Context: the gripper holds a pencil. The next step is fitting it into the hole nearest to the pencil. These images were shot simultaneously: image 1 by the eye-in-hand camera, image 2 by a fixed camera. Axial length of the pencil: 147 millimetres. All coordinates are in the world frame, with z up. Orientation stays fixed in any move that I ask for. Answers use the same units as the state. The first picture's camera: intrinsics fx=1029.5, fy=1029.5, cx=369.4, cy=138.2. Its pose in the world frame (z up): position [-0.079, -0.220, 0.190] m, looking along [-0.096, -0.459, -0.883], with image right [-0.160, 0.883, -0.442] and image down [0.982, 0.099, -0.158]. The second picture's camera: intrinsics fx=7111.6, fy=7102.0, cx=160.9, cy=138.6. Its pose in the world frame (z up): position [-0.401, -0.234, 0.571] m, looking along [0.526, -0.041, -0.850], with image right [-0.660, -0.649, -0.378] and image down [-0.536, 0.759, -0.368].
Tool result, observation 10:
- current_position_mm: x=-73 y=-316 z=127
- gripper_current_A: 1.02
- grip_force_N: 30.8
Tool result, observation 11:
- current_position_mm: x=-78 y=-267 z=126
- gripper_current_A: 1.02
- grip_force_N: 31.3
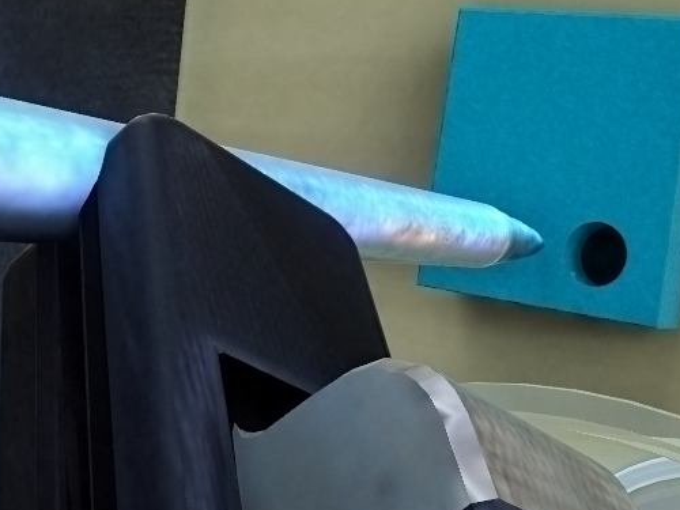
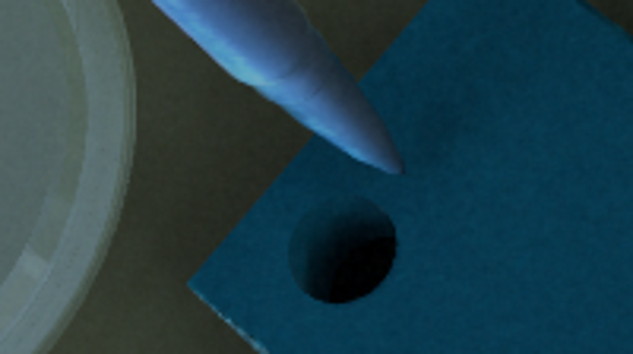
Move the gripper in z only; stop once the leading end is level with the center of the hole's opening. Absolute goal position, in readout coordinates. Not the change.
x=-78 y=-267 z=125

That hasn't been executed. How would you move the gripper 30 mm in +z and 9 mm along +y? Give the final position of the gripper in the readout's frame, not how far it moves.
x=-78 y=-258 z=156

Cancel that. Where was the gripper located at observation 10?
x=-73 y=-316 z=127

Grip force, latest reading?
31.3 N
